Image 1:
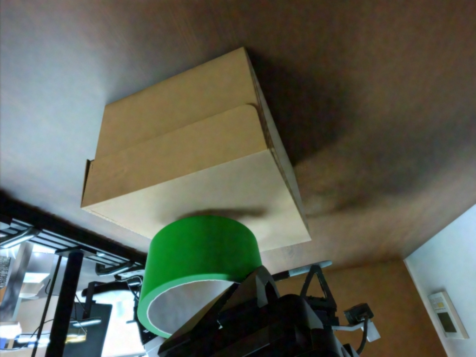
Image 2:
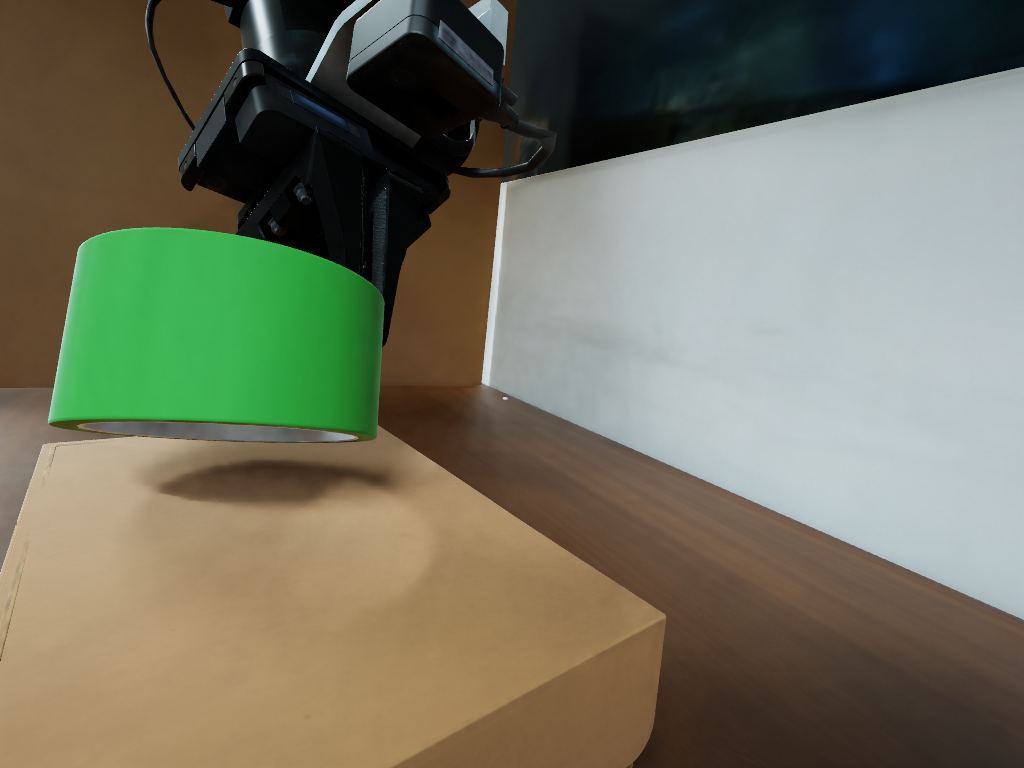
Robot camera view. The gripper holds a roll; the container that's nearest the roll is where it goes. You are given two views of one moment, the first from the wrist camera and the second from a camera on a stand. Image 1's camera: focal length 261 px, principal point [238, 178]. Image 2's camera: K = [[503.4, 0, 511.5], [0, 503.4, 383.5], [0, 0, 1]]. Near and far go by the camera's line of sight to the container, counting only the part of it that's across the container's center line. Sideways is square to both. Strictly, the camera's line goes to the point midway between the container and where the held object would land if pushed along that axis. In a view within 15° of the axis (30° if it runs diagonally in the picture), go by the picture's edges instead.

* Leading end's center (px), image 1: [204, 253]
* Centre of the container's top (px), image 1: [226, 229]
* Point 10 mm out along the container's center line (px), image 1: [227, 240]
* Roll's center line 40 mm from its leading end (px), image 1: [205, 299]
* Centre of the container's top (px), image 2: [293, 511]
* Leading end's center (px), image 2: [232, 434]
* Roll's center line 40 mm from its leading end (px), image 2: [245, 316]
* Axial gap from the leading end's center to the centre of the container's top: 2.27 cm
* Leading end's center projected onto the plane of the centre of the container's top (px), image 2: [231, 499]
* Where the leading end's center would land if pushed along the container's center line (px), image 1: [203, 228]
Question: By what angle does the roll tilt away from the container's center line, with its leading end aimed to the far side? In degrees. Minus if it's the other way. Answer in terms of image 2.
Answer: -21
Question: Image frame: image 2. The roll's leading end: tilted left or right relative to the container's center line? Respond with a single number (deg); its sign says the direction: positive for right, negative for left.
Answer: -4
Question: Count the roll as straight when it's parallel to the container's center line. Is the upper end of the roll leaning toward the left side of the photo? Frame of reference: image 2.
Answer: No
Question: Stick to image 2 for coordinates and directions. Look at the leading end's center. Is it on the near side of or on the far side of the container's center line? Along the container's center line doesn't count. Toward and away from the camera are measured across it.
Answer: Far side
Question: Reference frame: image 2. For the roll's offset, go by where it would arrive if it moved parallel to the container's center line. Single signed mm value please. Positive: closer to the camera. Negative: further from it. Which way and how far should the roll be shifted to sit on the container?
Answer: 12.9
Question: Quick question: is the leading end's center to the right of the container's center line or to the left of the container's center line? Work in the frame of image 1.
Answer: Left
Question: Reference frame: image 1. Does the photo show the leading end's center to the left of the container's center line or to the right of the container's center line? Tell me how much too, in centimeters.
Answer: Left, 2.03 cm
